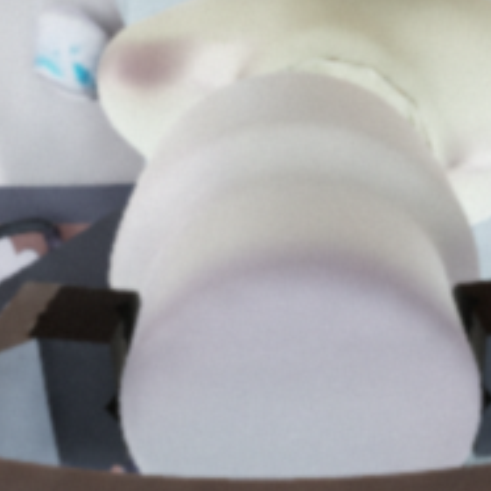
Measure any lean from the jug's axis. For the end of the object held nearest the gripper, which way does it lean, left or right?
right

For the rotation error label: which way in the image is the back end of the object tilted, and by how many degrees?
Right, 13°

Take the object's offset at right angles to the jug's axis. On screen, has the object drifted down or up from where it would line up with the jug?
Down

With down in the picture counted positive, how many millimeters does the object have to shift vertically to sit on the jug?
-1.0 mm

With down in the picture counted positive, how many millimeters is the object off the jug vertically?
1.0 mm

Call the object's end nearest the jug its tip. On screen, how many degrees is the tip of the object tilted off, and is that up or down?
2°, up
